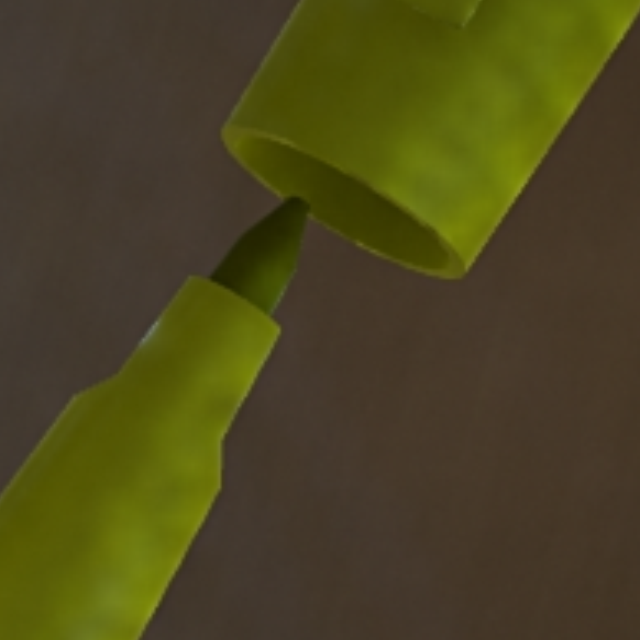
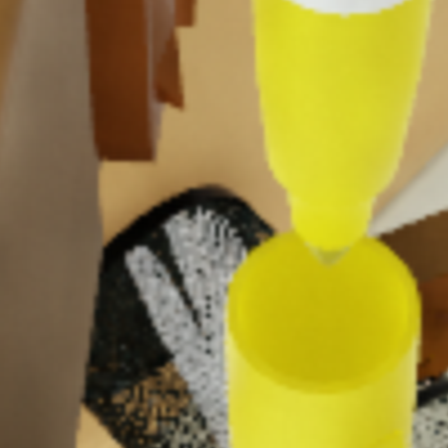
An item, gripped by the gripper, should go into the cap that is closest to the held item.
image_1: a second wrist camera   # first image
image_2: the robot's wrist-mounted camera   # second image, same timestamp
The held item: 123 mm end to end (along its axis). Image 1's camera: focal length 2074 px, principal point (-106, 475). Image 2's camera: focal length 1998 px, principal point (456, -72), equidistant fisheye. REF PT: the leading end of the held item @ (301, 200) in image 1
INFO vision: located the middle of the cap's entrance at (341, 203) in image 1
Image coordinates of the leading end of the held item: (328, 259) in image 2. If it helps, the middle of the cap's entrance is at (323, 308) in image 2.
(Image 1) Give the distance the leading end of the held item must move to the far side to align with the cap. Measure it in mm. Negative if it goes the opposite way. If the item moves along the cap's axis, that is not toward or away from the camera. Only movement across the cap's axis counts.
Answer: -3.3
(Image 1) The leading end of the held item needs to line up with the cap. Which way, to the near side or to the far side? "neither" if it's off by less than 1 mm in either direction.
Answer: near side
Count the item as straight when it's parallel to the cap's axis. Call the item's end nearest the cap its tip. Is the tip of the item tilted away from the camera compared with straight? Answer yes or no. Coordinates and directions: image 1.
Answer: yes
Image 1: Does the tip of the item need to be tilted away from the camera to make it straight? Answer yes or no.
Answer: no
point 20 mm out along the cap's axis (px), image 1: (113, 562)
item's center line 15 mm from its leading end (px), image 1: (135, 460)
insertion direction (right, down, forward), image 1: [0.53, -0.85, -0.01]
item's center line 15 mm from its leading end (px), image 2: (334, 142)
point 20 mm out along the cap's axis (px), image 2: (326, 143)
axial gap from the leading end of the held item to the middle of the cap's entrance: 0.2 mm
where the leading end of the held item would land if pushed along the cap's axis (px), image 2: (328, 261)
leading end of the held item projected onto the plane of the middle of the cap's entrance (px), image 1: (303, 197)
